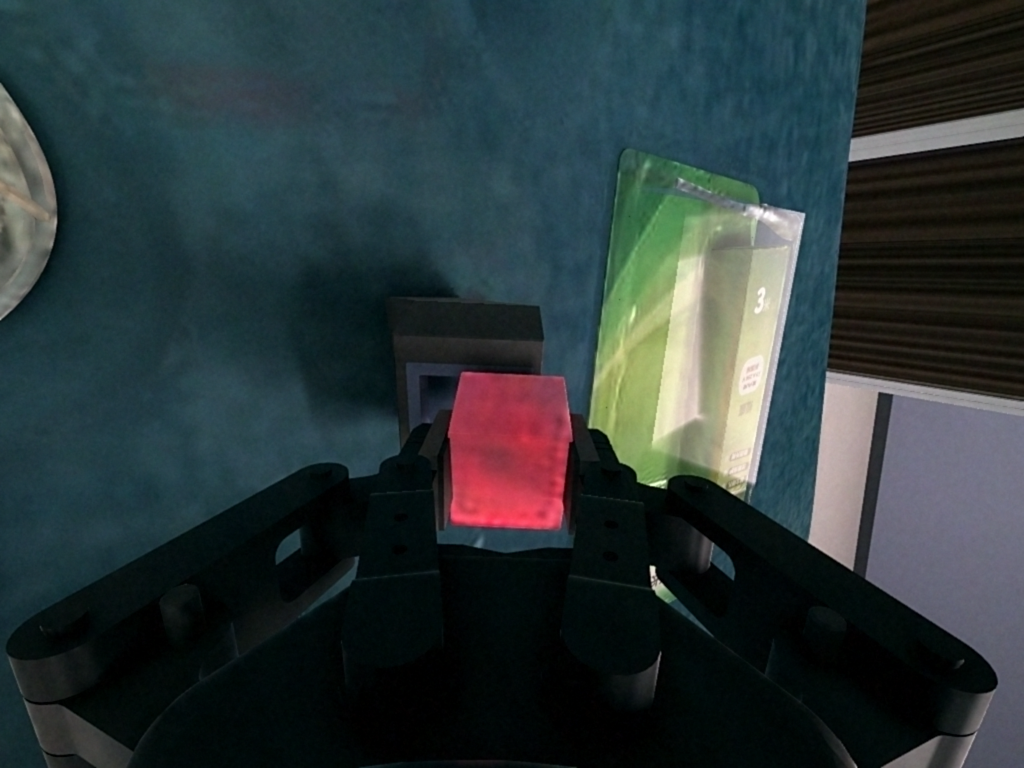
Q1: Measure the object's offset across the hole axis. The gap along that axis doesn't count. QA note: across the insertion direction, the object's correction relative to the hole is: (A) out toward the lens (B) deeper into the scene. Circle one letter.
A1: B
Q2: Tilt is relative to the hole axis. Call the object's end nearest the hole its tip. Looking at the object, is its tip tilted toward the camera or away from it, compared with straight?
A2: toward
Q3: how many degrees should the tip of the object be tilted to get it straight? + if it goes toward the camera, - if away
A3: -5.6°
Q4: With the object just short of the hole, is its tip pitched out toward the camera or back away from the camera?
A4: Out toward the camera
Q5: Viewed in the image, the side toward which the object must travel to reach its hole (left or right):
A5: Left
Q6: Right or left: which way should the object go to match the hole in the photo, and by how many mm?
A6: Left, 14.6 mm
